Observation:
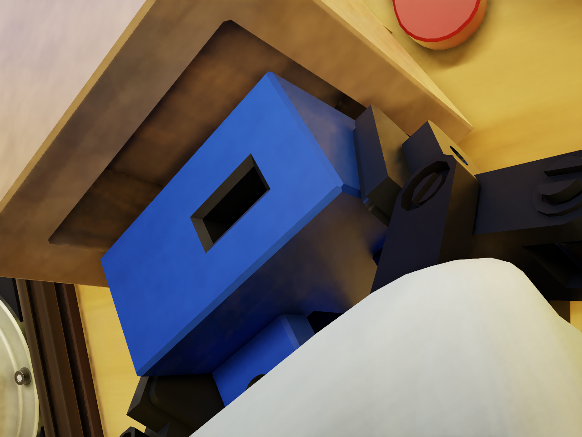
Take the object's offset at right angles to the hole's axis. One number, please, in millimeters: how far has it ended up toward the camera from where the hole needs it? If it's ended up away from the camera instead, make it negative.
-7.8 mm
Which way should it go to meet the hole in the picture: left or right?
Left
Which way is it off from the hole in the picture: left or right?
Right
